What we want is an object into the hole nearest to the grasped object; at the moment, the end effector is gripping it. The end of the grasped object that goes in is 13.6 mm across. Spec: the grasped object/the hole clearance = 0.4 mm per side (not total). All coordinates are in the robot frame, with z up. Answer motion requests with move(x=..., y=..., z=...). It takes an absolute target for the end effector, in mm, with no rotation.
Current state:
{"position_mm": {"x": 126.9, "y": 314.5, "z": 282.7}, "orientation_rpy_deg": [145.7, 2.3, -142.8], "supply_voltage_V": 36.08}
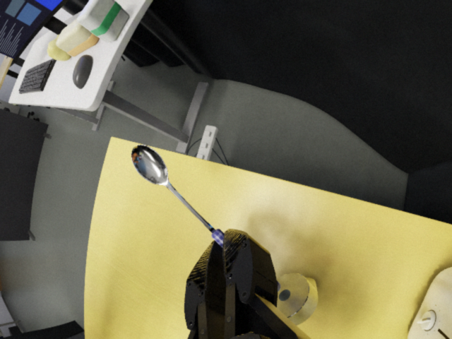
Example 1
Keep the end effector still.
move(x=126.9, y=314.5, z=282.7)
